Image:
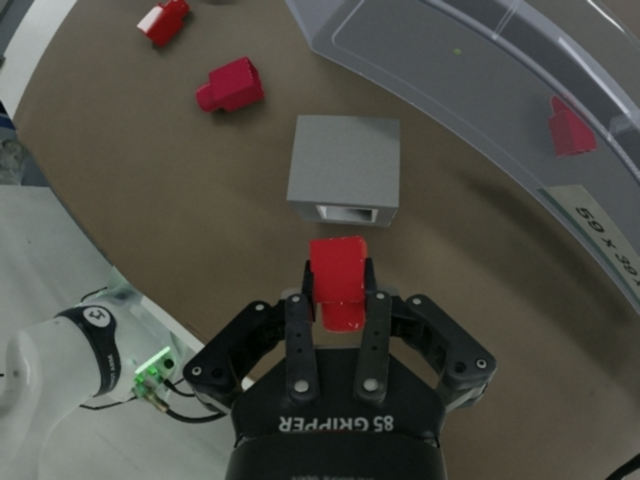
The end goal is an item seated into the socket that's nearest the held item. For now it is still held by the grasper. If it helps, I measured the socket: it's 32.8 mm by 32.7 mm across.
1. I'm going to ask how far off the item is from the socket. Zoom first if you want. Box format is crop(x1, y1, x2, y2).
crop(220, 140, 440, 360)
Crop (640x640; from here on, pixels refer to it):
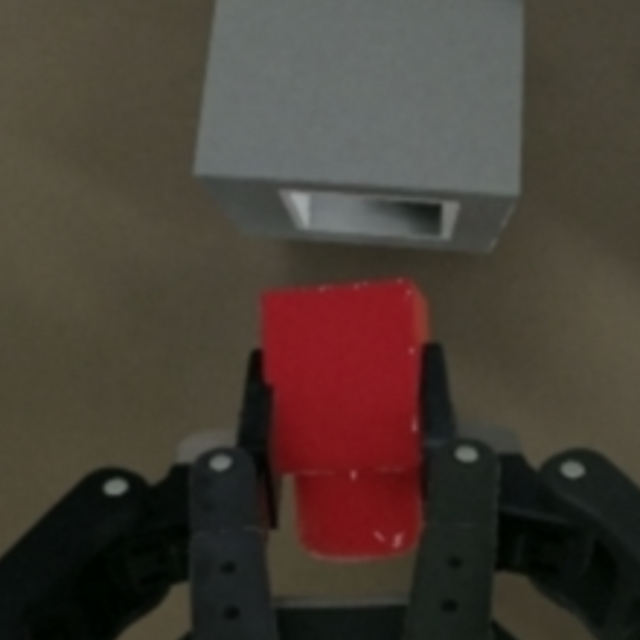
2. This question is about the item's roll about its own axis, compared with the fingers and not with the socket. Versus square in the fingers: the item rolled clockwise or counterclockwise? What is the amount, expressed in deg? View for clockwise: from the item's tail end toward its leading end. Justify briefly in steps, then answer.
Across its leading end, its midline runs from (279, 302) to (419, 291)
Square in the fingers, that would run from (277, 300) to (419, 293)
So it's rolled about 9° counterclockwise
Answer: counterclockwise, 9°
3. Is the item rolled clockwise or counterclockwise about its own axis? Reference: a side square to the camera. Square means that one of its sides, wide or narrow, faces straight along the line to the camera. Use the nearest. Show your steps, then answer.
Across its leading end, its midline runs from (279, 302) to (419, 291)
Square to the camera, that would run from (277, 300) to (419, 293)
So it's rolled about 11° counterclockwise
Answer: counterclockwise
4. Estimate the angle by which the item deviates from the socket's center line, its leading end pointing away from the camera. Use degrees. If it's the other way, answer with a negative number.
+2
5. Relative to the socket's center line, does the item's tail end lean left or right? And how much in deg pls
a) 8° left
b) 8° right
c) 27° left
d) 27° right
b
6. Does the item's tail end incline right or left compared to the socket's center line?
right
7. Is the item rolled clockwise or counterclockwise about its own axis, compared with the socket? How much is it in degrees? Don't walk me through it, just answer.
counterclockwise, 8°
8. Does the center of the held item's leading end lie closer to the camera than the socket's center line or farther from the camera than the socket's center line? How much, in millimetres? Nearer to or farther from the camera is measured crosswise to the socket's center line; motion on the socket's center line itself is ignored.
Unclear from this view: somewhere between 4.0 mm closer and 9.0 mm farther. I'd look again from closer, or from another side.
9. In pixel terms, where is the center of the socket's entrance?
(371, 216)
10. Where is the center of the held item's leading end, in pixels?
(348, 297)
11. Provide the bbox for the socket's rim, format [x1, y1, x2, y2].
[289, 192, 448, 237]
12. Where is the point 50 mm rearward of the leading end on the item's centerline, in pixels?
(358, 523)
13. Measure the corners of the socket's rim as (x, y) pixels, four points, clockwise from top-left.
(289, 192), (448, 203), (440, 237), (306, 227)
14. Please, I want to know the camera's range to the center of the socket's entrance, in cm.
19.5 cm
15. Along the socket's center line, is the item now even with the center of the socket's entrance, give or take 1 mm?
no
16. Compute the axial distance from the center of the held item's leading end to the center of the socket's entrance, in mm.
18.1 mm
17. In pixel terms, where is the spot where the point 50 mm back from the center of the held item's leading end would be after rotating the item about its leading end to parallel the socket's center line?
(327, 522)
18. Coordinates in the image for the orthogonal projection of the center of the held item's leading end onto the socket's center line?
(364, 297)
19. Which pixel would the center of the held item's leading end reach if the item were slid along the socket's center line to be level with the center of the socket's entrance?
(355, 217)
